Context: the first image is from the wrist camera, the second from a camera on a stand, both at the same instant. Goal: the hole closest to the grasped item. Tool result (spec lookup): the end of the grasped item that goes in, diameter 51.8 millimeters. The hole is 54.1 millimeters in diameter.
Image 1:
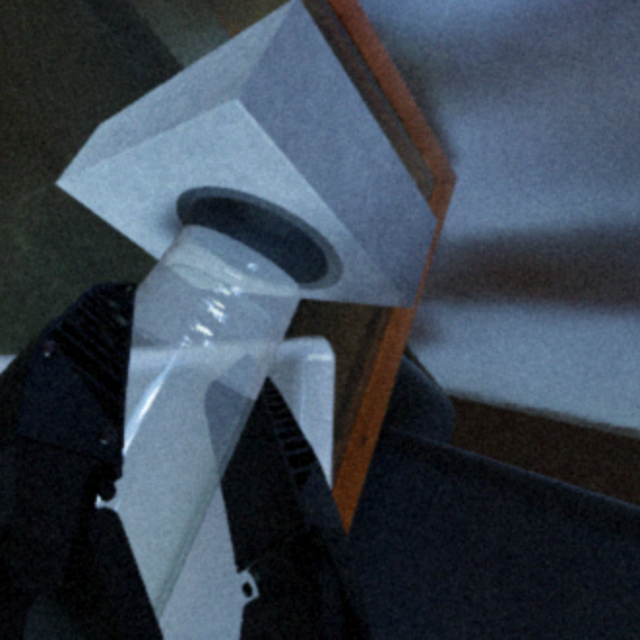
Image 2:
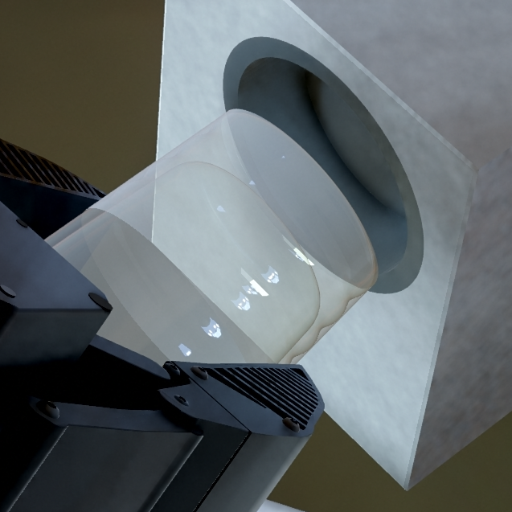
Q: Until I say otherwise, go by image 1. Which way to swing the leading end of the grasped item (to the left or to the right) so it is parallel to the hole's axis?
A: Left
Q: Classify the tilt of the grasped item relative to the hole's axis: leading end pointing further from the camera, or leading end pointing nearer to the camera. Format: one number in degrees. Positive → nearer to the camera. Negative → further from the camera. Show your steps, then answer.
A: If it were straight, the grasped item would be seen about 69° from end-on
It's seen about 78° from end-on
Its rear end leans 78 - 69 = 9° further from the camera, so its leading end points nearer to the camera
So: +9
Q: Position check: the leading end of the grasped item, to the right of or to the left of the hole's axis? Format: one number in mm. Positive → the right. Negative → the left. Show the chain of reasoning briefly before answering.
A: Leading end at [242, 260], hole at [255, 244]
Gap along the axis ≈ 6.1 mm
Pushed straight in, it lands at [249, 246]
Its miss has a component of 4.2 px to the left
Scale that way ≈ 2.74 px/mm
Offset = 4.2 / 2.74 = 1.5 mm
So: -1.5
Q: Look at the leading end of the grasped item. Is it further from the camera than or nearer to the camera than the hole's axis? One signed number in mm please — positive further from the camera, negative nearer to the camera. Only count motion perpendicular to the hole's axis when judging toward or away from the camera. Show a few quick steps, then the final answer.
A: Image 1: leading end at [242, 260], hole at [255, 244]
Image 2: leading end at [302, 196], hole at [320, 167]
Let g be the gap along the axis, d the offset away from image 1's camera, and s the offset to the right in image 1
s ≈ -1.5 mm
In image 1 it looks 7.2 mm out along the axis: 0.91 g + 0.41 d = 7.2
In image 2 it looks 3.0 mm across the axis (down is positive): 0.9 d + 0.44 s = 3.0
Solving: g = 6.1 mm, d = 4.1 mm
So: +4.1
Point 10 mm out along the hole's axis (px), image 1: [244, 268]
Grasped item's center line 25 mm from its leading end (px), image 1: [207, 320]
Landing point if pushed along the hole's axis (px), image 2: [322, 182]
